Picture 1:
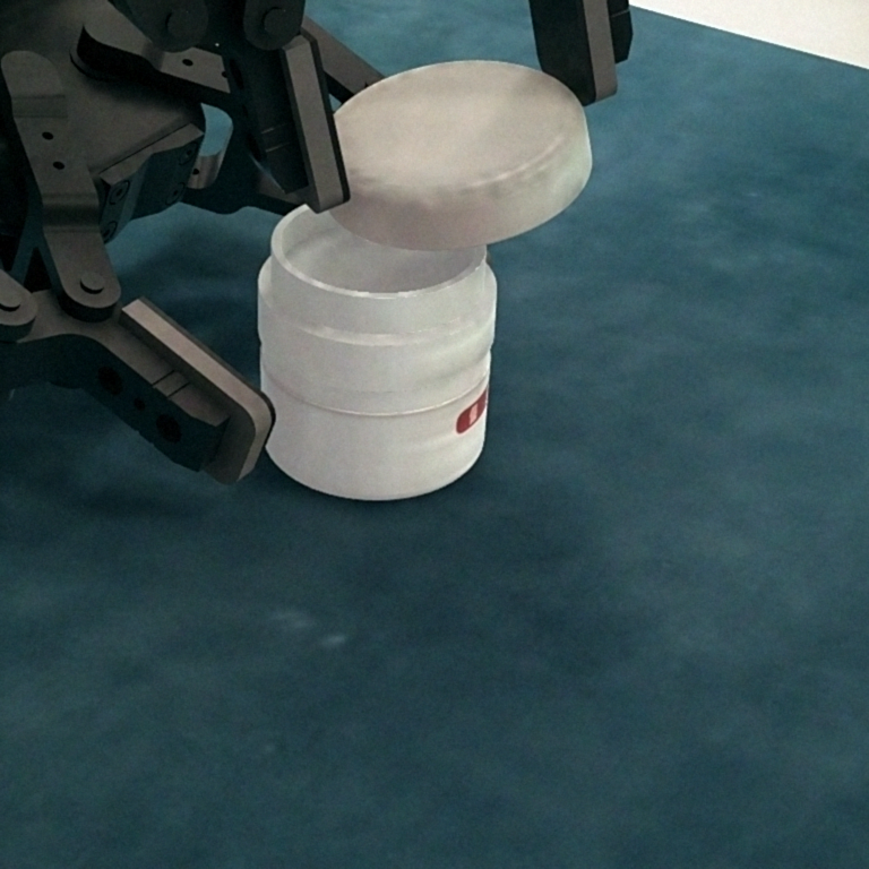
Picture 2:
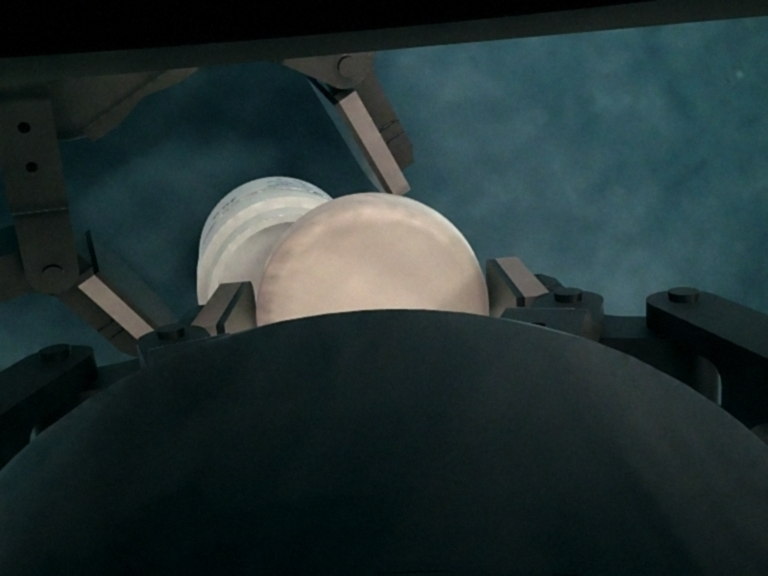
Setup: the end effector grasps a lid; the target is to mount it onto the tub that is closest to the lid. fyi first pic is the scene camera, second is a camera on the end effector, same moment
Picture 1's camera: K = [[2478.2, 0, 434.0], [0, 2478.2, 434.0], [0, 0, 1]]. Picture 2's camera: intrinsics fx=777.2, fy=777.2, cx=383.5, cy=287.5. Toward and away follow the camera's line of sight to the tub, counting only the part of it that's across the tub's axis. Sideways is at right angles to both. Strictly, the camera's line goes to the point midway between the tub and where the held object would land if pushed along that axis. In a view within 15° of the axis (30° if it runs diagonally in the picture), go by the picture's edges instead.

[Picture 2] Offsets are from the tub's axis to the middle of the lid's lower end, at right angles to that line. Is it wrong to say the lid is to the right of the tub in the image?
No

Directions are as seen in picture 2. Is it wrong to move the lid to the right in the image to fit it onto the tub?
Yes

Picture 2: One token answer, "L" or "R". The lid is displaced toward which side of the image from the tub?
R

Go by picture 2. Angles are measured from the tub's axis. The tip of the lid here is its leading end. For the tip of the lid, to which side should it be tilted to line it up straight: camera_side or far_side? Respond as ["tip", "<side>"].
["tip", "camera_side"]

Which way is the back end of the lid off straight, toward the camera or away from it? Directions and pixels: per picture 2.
Toward the camera, by 5°.

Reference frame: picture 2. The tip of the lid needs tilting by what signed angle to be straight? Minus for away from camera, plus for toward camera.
+5°

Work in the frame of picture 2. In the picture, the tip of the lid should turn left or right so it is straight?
left

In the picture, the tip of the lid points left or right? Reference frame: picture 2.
right

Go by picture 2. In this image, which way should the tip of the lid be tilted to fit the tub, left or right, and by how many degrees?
Left, 10 degrees
